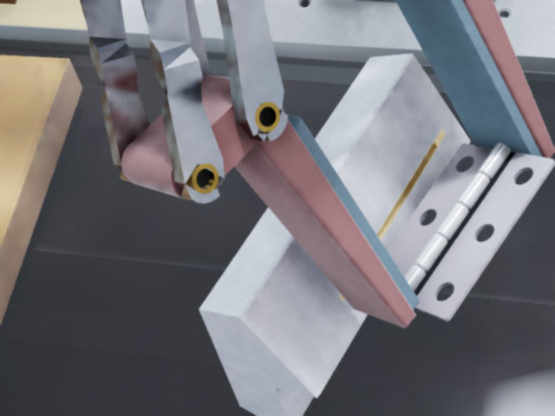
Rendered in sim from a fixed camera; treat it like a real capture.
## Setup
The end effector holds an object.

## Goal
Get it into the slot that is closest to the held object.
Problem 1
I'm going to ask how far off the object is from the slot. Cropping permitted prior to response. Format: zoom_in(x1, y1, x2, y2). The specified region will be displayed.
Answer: zoom_in(305, 80, 555, 330)
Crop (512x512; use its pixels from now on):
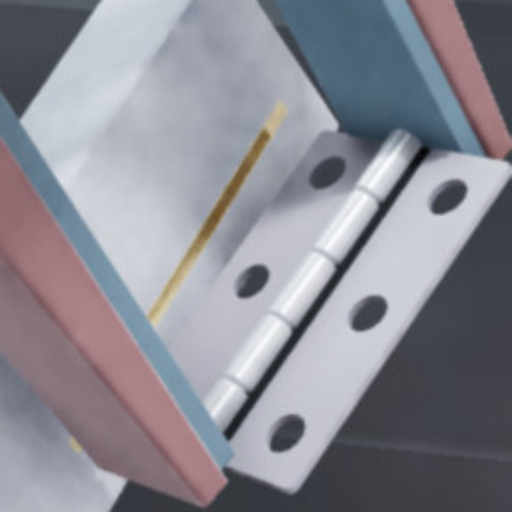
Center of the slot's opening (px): (183, 268)
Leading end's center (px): (222, 275)
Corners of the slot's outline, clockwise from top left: (264, 126), (271, 136), (96, 421), (88, 411)
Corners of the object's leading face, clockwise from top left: (322, 128), (327, 134), (119, 428), (114, 423)
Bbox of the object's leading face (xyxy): [114, 128, 327, 428]
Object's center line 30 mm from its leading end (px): (387, 320)
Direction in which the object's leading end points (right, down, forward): [-0.54, -0.17, 0.82]
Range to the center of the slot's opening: 28.1 cm
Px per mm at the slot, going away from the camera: 5.1
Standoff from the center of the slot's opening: 6.5 mm
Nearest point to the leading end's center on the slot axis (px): (220, 271)
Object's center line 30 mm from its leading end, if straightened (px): (413, 287)
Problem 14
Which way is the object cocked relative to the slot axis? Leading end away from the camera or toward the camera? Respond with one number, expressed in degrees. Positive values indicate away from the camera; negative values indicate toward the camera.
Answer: 8
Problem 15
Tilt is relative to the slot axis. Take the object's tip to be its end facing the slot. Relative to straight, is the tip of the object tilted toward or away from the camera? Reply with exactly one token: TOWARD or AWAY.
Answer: AWAY
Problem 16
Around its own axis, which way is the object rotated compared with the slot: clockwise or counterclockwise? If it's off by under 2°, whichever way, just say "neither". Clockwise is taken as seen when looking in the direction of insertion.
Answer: Counterclockwise
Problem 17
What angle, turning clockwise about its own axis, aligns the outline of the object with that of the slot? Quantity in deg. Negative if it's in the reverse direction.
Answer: 4
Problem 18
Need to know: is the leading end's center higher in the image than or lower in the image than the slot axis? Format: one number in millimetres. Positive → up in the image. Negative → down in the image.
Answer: -0.6
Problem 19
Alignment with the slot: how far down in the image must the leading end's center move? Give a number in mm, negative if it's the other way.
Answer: -0.6
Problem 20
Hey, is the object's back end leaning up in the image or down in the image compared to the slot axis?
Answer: Down
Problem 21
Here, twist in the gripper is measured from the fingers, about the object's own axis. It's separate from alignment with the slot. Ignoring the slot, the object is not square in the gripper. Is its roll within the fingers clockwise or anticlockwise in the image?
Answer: Anticlockwise
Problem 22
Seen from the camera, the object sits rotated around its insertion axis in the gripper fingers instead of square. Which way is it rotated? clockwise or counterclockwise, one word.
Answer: counterclockwise
